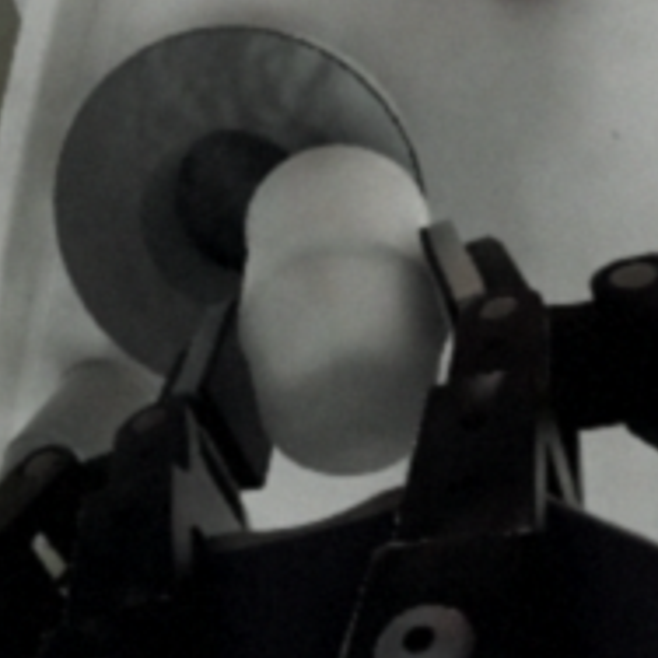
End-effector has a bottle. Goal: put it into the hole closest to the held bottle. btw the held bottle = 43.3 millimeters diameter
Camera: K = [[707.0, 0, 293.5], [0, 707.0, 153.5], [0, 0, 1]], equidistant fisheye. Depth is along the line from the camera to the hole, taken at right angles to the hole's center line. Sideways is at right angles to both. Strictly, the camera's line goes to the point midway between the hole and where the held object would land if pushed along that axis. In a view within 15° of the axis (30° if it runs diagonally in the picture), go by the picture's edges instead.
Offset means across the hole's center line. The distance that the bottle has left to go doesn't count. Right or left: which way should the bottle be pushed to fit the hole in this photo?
It should be pushed to the left.
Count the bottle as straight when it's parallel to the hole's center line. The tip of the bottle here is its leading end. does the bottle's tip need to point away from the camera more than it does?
yes
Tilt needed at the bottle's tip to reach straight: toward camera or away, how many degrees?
Away, 7°
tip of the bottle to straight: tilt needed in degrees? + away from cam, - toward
+7°
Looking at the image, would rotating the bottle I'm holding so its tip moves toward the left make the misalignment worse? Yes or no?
Yes
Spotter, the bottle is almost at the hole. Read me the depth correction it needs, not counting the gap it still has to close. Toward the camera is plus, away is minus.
-13.9 mm
